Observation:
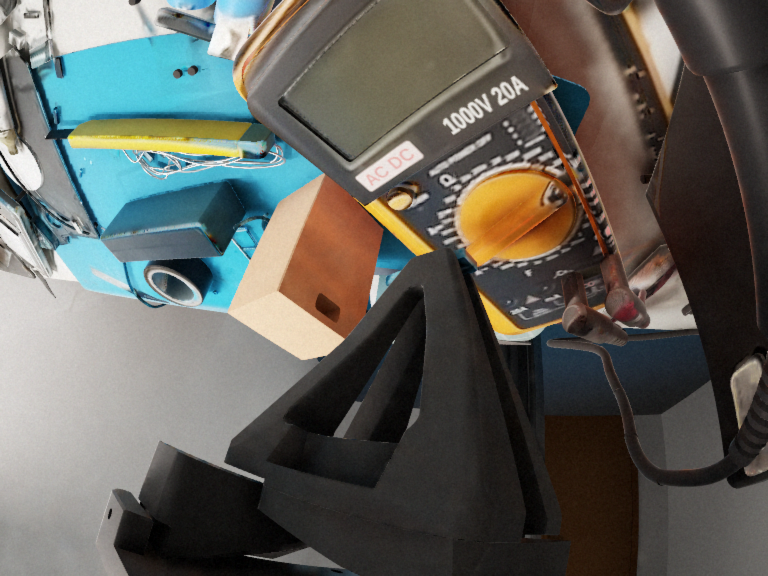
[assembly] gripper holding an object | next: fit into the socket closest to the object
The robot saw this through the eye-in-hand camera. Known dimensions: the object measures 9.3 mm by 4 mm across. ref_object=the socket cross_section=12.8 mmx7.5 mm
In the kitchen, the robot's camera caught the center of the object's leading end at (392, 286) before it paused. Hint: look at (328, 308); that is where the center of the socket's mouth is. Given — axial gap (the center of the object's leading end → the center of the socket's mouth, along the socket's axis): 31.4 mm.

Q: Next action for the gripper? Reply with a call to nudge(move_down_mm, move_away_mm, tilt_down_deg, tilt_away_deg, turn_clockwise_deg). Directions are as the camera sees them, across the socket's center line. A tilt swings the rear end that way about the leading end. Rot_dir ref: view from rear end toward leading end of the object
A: nudge(0.3, 0.5, 1, 0, 7)
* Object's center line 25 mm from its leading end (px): (459, 263)
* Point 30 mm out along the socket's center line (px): (390, 288)
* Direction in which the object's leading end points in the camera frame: [-0.78, 0.28, 0.56]
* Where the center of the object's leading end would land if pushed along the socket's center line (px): (327, 307)
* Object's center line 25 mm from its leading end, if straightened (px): (459, 265)
